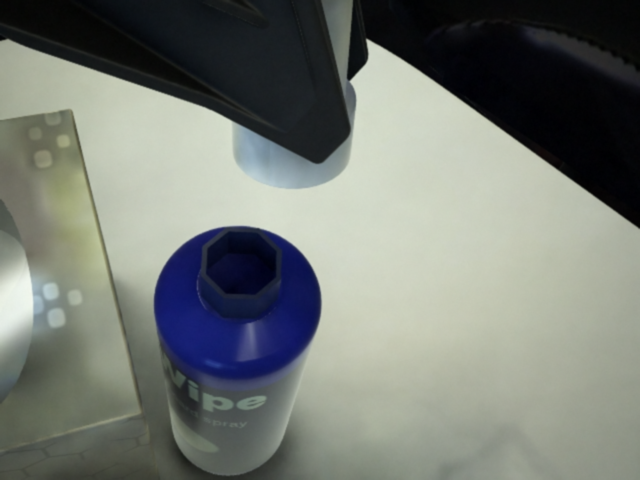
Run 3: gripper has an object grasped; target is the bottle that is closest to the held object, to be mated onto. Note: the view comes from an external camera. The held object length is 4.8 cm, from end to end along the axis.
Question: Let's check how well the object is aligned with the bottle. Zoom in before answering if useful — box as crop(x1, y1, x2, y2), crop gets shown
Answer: crop(100, 80, 450, 430)
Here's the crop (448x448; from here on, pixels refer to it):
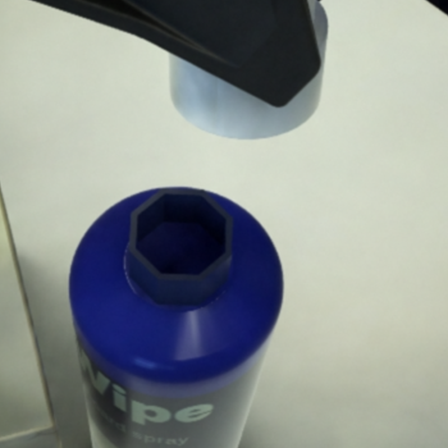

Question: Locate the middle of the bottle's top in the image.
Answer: (180, 233)

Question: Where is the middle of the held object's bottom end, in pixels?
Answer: (245, 90)

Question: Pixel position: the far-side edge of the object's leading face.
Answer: (251, 44)

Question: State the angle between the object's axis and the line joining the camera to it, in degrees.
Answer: 51

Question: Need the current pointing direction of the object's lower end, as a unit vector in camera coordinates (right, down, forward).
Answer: [-0.06, 0.70, 0.71]

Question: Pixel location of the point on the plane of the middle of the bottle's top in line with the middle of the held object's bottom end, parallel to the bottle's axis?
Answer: (230, 185)

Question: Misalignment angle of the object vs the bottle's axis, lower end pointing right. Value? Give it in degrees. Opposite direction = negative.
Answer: 4

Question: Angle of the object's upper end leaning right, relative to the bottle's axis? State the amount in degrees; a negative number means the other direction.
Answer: -4

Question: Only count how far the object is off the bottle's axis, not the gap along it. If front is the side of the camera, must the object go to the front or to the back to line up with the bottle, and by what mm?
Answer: To the front, 13.4 mm.

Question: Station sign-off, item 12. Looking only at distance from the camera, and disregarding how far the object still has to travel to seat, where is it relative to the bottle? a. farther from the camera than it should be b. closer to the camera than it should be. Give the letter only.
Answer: a

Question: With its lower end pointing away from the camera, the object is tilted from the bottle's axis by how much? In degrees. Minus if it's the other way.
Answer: -16
